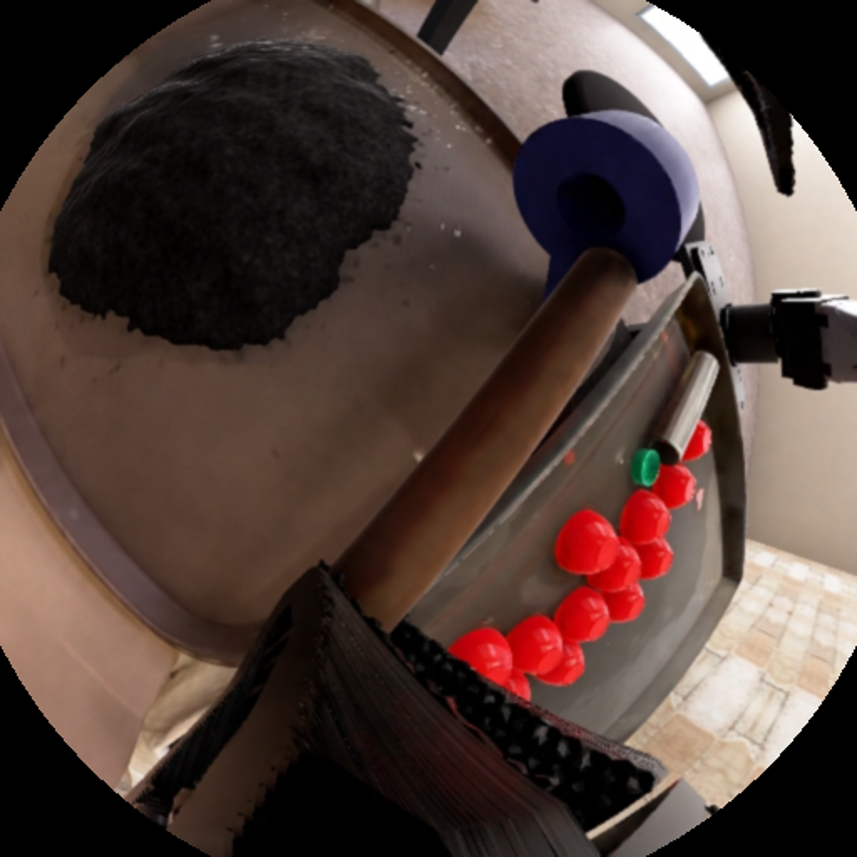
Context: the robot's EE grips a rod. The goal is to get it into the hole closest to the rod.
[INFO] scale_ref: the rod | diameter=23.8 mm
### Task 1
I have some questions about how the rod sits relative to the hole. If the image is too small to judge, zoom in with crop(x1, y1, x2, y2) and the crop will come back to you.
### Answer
crop(450, 100, 760, 410)
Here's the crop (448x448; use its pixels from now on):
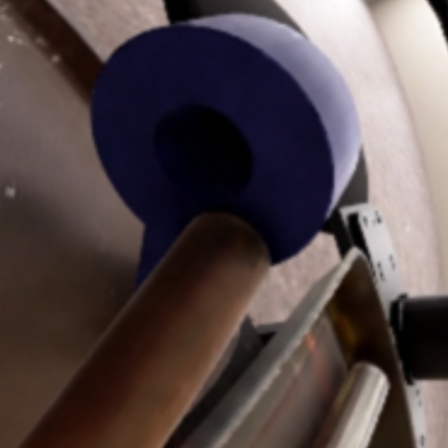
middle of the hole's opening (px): [201, 154]
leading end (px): [228, 250]
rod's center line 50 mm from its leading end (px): [142, 376]
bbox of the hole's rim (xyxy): [152, 103, 252, 203]
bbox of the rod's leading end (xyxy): [187, 209, 271, 288]
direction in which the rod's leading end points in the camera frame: [0.63, -0.75, 0.21]
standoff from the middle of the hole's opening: 3.2 mm
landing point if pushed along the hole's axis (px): [233, 244]
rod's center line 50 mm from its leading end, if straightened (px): [125, 363]
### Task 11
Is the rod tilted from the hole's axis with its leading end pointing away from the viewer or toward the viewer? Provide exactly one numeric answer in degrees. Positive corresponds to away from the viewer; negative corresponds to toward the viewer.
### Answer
1.1
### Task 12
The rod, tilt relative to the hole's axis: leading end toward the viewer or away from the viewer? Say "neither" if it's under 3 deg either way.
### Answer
neither
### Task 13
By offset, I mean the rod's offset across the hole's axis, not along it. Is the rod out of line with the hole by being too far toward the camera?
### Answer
No
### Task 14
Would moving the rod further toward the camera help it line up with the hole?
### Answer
Yes
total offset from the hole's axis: 25.3 mm
